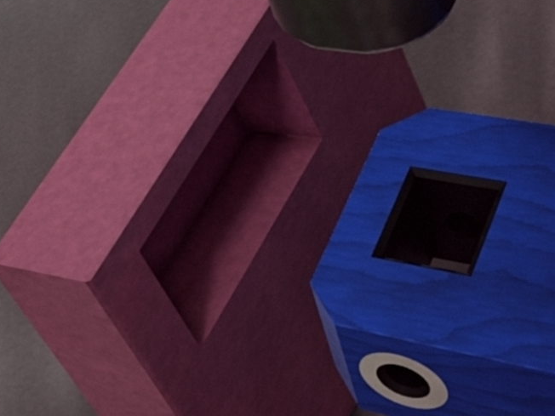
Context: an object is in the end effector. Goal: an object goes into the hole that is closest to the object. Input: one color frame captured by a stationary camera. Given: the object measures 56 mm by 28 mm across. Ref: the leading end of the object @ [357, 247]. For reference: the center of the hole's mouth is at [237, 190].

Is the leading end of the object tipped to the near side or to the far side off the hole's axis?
Near side

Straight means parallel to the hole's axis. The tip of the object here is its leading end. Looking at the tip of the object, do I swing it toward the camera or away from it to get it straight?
Away

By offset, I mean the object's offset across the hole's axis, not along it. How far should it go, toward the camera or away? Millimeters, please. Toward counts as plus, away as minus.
+10.8 mm

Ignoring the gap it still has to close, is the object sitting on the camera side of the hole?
No

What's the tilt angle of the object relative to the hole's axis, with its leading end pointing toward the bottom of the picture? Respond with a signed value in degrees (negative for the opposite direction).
-2

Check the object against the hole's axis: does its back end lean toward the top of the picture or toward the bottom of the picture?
Down

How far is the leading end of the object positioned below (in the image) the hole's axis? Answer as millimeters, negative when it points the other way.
7.8

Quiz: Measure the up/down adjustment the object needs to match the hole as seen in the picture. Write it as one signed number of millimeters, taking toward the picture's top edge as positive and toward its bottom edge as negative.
+7.8 mm

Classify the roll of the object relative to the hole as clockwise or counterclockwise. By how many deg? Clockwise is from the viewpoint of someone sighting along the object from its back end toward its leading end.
1° clockwise

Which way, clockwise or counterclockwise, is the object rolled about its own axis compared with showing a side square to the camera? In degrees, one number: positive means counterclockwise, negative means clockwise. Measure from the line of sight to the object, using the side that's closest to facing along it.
-36
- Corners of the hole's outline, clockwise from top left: [273, 39], [322, 139], [200, 348], [139, 251]
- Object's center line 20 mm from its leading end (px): [453, 265]
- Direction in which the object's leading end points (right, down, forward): [-0.86, -0.13, 0.49]
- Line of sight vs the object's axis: 70°
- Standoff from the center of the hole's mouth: 23.6 mm
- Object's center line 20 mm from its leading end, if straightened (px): [447, 261]
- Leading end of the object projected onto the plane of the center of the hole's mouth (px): [261, 231]
